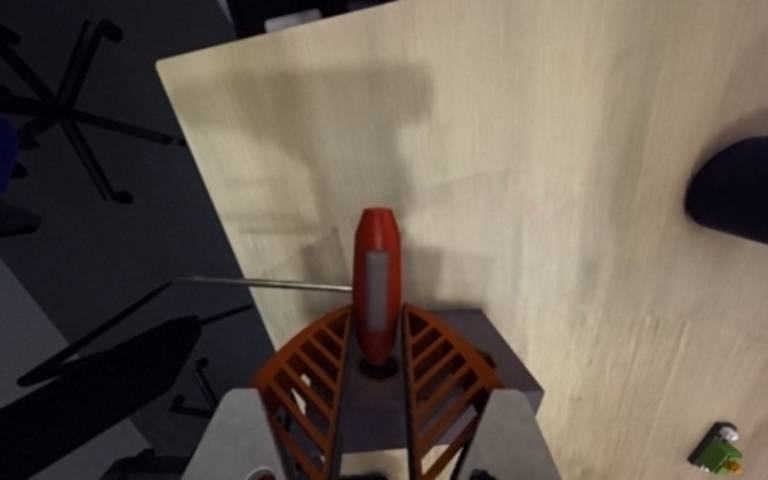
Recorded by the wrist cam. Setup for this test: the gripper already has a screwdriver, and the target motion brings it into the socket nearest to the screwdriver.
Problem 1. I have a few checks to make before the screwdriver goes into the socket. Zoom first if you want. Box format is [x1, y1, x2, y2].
[200, 170, 480, 450]
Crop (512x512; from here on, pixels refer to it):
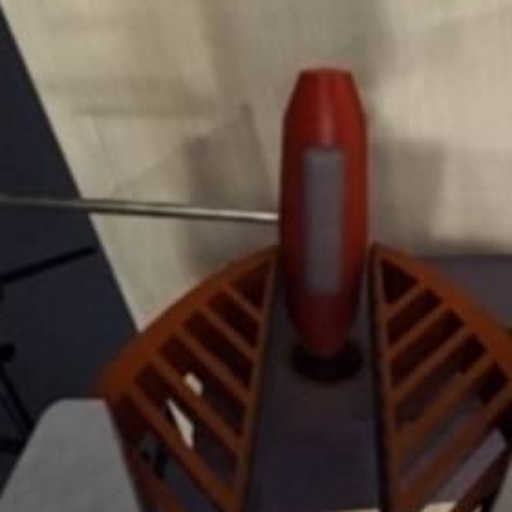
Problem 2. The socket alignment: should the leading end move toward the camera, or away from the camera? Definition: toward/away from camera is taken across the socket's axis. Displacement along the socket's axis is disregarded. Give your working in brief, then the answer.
Leading end at (322, 346), socket at (326, 357)
Gap along the axis ≈ 14.0 mm
Pushed straight in, it lands at (320, 381)
Its miss has a component of 23.4 px toward the camera
Scale that way ≈ 2.69 px/mm
Offset = 23.4 / 2.69 = 8.7 mm
Answer: Away
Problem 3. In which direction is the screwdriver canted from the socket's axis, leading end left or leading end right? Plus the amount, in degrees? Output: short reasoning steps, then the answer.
Leading end at (322, 346)
50 mm back along its center line: (324, 198)
If it were straight, that would be at (327, 200)
The difference has a component of 2.9 px left
At about 3.8 px/mm, that's 2.9 / 3.8 = 0.8 mm
Its rear end leans asin(0.8 / 50) = 1° that way, so its leading end points right
Answer: Right, 1°
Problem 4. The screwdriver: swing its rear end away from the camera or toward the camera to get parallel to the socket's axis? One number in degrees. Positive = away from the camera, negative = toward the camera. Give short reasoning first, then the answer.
Leading end at (322, 346)
50 mm back along its center line: (324, 198)
If it were straight, that would be at (327, 200)
The difference has a component of 1.7 px away from the camera
At about 1.89 px/mm, that's 1.7 / 1.89 = 0.9 mm
Its rear end leans asin(0.9 / 50) = 1° that way, so its leading end points toward the camera
Answer: -1
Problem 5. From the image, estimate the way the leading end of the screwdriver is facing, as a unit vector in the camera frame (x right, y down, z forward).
[-0.02, 0.95, 0.32]
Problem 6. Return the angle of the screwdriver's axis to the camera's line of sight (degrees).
44°
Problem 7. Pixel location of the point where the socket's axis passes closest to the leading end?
(328, 324)
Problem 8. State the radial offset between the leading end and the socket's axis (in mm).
8.9 mm
